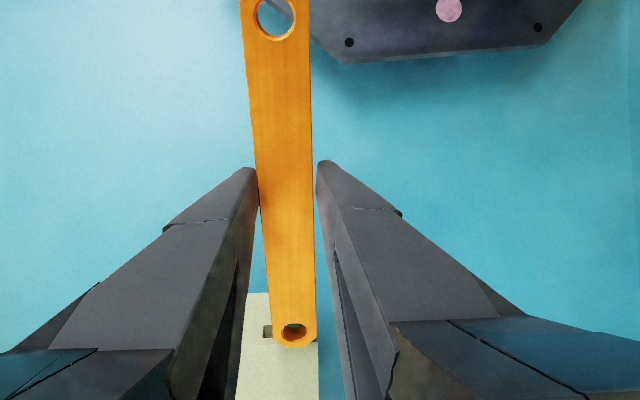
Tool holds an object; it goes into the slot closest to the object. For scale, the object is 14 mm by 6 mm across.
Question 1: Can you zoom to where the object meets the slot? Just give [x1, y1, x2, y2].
[180, 190, 390, 400]
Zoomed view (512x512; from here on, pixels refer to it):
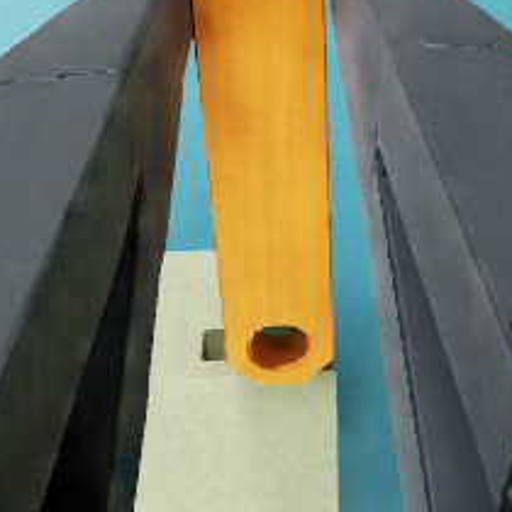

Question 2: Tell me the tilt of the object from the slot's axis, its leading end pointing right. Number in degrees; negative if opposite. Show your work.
Leading end at (281, 367)
50 mm back along its center line: (262, 50)
If it were straight, that would be at (269, 26)
The difference has a component of 8.8 px left
At about 8.83 px/mm, that's 8.8 / 8.83 = 1.0 mm
Its tail end leans asin(1.0 / 50) = 1° that way, so its leading end points right
Answer: 1

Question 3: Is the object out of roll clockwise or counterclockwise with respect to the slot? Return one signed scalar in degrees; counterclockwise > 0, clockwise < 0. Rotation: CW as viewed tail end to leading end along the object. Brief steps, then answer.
Across its leading end, its midline runs from (249, 368) to (314, 365)
Matched to the slot, that would run from (249, 369) to (314, 365)
So it's rolled about 0°
Answer: 0

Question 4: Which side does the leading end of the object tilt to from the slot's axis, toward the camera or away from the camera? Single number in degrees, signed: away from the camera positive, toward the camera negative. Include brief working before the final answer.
If it were straight, the object would be seen about 48° from end-on
It's seen about 41° from end-on
Its tail end leans 48 - 41 = 7° toward the camera, so its leading end points away from the camera
Answer: 7

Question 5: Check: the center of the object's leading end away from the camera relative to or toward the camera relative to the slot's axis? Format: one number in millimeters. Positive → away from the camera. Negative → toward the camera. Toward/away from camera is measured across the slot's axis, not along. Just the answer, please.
-7.8

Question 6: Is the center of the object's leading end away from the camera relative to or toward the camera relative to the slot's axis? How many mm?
Toward, 7.8 mm
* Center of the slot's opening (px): (252, 342)
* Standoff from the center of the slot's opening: 2.1 mm
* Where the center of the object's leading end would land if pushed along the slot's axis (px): (282, 379)
